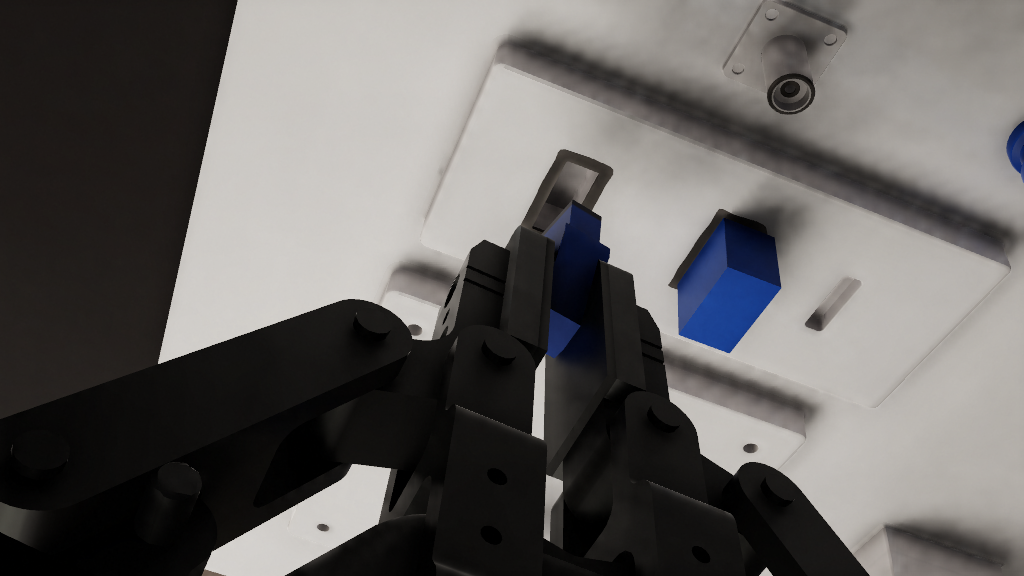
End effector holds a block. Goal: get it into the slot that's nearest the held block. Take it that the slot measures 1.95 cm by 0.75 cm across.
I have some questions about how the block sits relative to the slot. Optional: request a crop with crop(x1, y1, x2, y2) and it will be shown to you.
crop(410, 80, 700, 370)
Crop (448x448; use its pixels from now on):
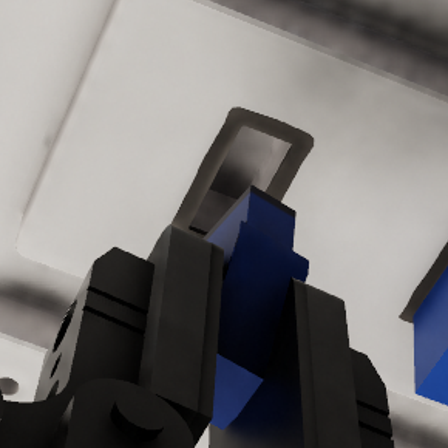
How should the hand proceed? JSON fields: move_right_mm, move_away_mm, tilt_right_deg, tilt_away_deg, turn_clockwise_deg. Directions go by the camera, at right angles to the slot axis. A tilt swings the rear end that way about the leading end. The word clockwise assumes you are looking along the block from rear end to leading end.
{"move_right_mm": 0.1, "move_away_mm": 5.0, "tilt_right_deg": 1, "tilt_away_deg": 0, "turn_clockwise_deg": -11}
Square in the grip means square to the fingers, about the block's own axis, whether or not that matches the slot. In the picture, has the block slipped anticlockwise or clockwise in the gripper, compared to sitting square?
clockwise
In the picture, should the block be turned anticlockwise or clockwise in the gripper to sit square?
anticlockwise
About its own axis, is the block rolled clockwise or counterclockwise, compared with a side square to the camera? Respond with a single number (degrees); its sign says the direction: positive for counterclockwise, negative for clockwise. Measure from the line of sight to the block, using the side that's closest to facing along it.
-28
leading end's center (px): [232, 244]
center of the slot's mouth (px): [239, 187]
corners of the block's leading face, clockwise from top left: [251, 184], [296, 211], [213, 300], [170, 275]
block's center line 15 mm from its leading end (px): [221, 323]
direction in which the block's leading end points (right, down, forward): [0.12, -0.66, 0.74]
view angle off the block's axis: 39 degrees
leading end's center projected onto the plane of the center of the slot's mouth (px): [241, 158]
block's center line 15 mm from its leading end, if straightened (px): [223, 323]
